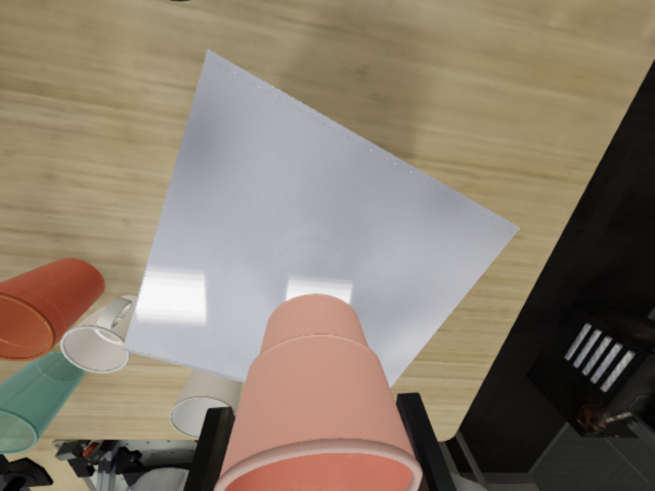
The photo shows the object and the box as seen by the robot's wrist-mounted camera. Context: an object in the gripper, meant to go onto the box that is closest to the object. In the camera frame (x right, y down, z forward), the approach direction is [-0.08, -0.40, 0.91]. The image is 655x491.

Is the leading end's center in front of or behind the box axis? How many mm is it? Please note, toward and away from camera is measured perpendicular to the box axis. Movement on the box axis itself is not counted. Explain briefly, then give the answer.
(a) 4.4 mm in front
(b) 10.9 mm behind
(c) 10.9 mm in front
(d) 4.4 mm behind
Leading end at (313, 326), box at (313, 291)
Gap along the axis ≈ 16.0 mm
Pushed straight on, it lands at (312, 307)
Its miss has a component of 16.1 px away from the viewer
Scale that way ≈ 1.48 px/mm
Offset = 16.1 / 1.48 = 10.9 mm
Answer: b
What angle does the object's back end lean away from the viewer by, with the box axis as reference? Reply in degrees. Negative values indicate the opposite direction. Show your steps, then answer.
Leading end at (313, 326)
50 mm back along its center line: (318, 436)
If it were straight, that would be at (318, 426)
The difference has a component of 10.9 px away from the viewer
At about 1.81 px/mm, that's 10.9 / 1.81 = 6.0 mm
Its back end leans asin(6.0 / 50) = 7° that way, so its leading end points toward the viewer
Answer: +7
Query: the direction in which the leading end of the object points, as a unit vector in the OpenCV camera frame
[-0.08, -0.51, 0.86]
